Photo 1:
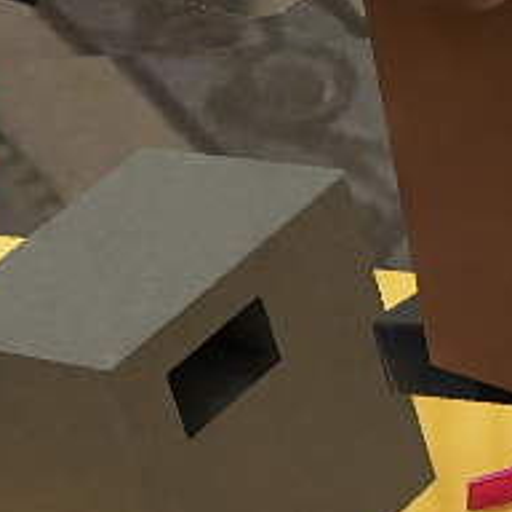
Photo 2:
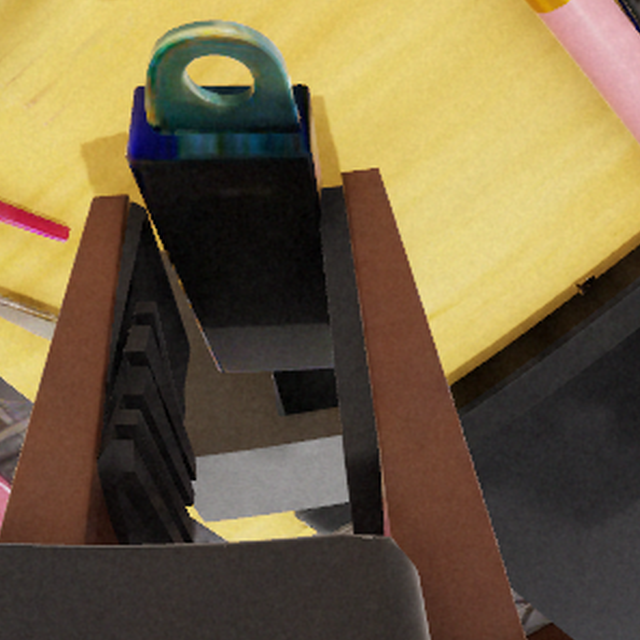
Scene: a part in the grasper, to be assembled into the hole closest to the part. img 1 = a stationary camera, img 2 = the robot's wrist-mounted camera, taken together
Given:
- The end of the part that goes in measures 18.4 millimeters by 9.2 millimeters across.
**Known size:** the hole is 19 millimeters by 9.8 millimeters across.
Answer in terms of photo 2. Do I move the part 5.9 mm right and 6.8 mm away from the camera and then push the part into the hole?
No. Swing the part's back end 5 degrees away from the camera, pivoting on its leading end. Turn it 7 degrees counterclockwise, as seen from its back end. Then make that move, and push it straight in.

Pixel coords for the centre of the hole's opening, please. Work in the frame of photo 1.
[224, 367]

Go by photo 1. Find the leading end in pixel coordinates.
[426, 324]

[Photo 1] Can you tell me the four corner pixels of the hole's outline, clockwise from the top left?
[165, 374], [260, 293], [281, 359], [188, 441]

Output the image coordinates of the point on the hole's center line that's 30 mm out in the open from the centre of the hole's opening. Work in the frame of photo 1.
[413, 400]

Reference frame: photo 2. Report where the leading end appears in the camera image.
[280, 344]

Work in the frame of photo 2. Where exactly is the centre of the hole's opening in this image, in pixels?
[327, 384]

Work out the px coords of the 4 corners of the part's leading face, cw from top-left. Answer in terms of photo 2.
[220, 320], [339, 313], [342, 368], [219, 375]

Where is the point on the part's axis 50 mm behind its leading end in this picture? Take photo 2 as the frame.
[231, 142]

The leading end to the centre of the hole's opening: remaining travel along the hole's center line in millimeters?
30.1 mm

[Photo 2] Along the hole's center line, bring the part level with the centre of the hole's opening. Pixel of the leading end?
[302, 424]

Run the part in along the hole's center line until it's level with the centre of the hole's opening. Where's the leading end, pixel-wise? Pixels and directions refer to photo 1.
[235, 294]
